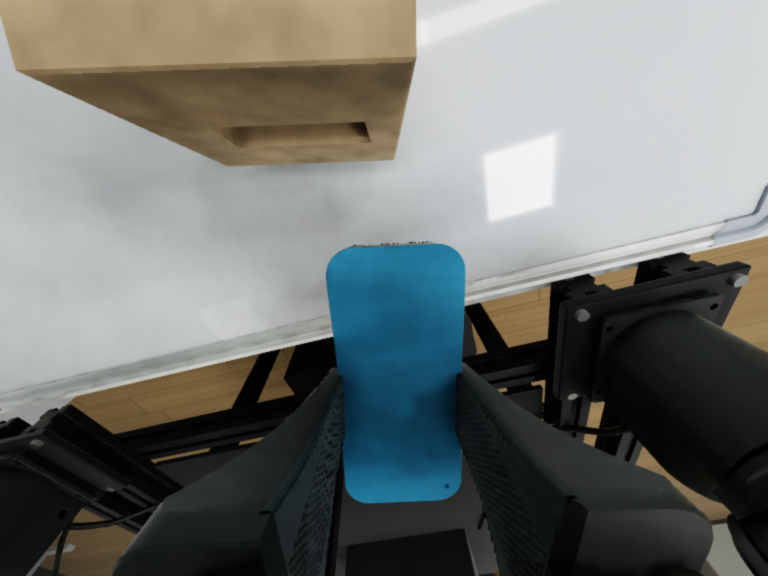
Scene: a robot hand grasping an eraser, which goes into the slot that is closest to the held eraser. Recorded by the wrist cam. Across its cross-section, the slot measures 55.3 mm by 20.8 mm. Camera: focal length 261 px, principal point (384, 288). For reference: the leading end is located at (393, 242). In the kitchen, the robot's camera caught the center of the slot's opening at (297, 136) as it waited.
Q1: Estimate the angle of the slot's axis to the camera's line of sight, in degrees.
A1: 71

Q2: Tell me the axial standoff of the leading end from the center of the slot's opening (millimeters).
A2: 41

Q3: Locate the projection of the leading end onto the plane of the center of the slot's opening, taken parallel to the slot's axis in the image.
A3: (389, 120)

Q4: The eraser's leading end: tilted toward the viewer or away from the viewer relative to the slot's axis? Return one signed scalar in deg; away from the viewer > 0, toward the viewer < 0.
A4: -1

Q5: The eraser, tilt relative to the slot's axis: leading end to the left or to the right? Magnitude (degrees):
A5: 0 degrees

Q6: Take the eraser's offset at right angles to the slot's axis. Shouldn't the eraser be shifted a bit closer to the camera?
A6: No

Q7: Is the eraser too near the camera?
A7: Yes
